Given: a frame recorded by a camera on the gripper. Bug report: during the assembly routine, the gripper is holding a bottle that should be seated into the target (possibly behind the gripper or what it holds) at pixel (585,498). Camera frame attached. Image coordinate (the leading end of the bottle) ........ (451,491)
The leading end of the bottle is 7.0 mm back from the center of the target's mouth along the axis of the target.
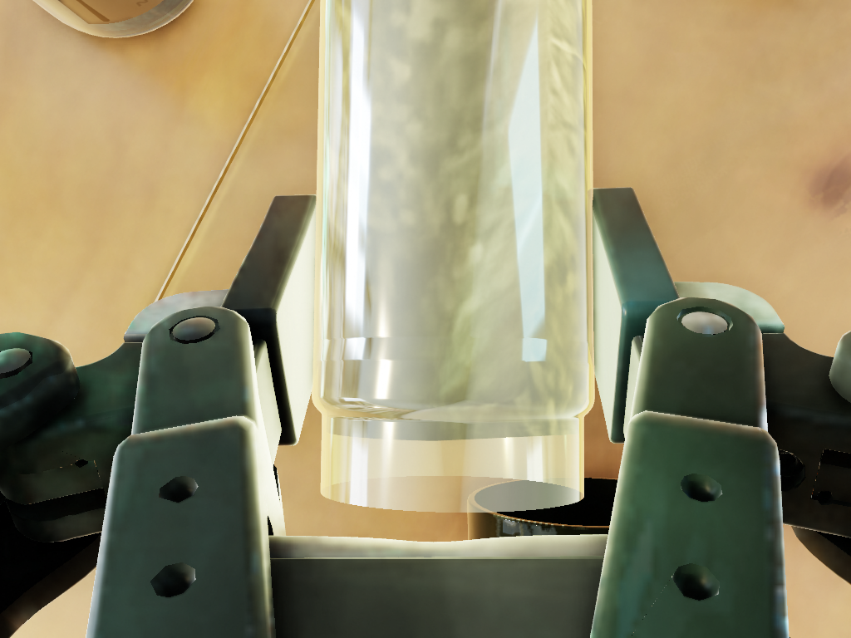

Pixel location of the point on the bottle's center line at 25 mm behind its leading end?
(452,328)
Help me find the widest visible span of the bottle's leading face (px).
263
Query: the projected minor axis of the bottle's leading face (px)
37
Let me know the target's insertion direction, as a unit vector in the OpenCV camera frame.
[0.01, 1.00, -0.01]
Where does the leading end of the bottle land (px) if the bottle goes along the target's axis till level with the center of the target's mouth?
(452,537)
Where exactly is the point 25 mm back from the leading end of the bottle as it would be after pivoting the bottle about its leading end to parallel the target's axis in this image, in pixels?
(450,327)
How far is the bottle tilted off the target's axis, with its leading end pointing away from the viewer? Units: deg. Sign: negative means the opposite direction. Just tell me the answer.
-4
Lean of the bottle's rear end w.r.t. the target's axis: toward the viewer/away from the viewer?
away
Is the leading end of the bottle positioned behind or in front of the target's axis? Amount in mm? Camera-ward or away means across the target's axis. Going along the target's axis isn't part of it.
30 mm in front
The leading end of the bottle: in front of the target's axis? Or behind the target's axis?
in front
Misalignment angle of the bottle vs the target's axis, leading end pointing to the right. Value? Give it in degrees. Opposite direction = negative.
-1
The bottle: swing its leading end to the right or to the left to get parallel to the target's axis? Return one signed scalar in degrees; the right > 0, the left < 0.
1
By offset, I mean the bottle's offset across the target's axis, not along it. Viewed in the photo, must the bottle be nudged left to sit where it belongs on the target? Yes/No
No
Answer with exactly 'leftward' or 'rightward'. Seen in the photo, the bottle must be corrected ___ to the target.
rightward
